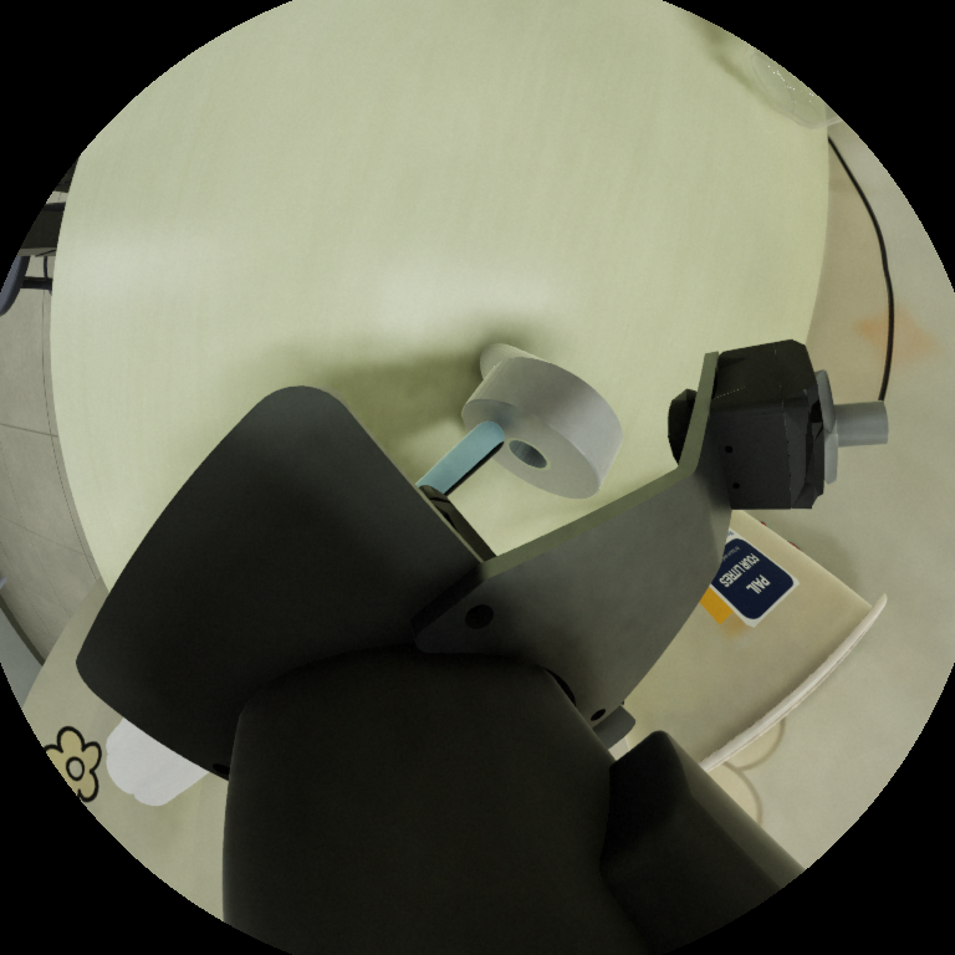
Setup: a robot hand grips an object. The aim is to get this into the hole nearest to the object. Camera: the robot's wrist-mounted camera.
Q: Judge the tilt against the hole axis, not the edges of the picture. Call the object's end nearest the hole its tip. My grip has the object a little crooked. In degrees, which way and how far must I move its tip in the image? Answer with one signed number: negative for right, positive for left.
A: 13°

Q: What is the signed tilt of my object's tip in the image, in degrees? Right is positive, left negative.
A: 13°

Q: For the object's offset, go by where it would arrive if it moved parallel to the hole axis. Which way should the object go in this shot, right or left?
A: It should go right.

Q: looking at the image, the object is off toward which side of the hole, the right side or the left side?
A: the left side

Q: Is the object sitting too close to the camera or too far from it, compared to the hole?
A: Too close

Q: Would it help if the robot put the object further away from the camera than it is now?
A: Yes
